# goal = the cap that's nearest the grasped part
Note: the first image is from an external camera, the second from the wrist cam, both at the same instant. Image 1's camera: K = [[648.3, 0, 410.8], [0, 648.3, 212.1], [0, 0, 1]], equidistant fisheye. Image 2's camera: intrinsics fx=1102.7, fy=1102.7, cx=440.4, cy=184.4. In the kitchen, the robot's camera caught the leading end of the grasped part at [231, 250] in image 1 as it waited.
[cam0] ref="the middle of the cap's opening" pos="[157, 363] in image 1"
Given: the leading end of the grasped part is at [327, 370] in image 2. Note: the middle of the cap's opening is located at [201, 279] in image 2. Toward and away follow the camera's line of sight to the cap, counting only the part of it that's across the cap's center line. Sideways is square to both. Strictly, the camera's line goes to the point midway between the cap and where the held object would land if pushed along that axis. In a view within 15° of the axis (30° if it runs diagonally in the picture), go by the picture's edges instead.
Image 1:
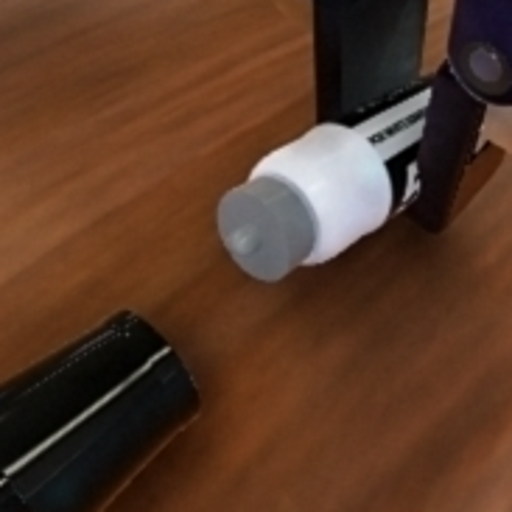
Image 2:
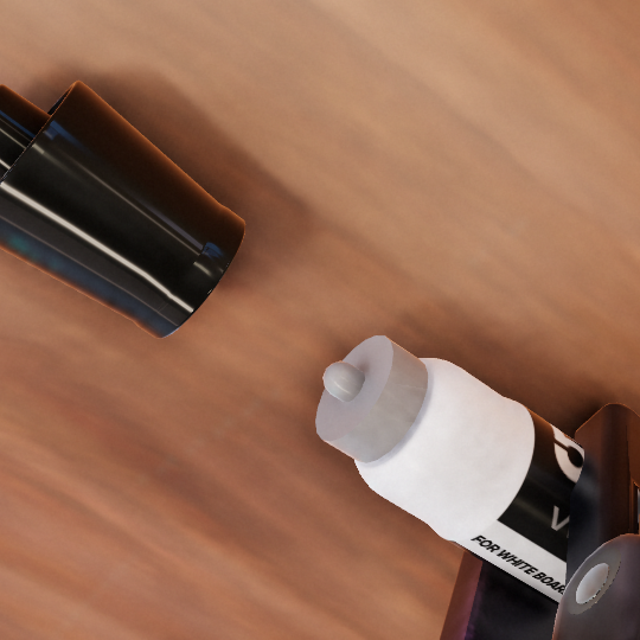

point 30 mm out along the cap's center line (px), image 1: [318, 239]
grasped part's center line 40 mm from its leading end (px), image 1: [403, 142]
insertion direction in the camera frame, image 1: [-0.55, 0.46, -0.70]
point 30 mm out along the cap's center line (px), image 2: [406, 424]
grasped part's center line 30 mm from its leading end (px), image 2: [522, 495]
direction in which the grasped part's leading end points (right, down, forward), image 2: [-0.73, -0.56, -0.40]
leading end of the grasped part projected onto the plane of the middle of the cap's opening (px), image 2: [212, 288]
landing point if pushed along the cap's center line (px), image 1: [135, 318]
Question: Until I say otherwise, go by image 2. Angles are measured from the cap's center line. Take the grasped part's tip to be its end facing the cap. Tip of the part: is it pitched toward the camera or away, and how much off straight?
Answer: Toward, 3°
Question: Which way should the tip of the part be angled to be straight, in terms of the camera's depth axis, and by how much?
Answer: Away from the camera, 3°
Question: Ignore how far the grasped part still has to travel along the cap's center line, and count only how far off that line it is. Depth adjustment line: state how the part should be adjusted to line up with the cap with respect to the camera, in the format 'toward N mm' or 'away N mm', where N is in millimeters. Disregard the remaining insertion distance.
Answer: away 7 mm
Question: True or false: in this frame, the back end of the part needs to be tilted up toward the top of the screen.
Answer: False
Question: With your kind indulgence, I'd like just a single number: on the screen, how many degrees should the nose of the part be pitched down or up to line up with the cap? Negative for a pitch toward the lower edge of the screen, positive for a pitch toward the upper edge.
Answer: +2°
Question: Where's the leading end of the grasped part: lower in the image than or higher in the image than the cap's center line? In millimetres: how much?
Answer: 0 mm
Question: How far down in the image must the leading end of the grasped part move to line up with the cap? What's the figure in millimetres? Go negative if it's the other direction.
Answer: 0
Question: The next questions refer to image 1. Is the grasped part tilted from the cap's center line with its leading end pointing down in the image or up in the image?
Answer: up
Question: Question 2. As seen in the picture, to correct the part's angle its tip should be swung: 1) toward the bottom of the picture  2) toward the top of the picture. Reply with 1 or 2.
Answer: 1
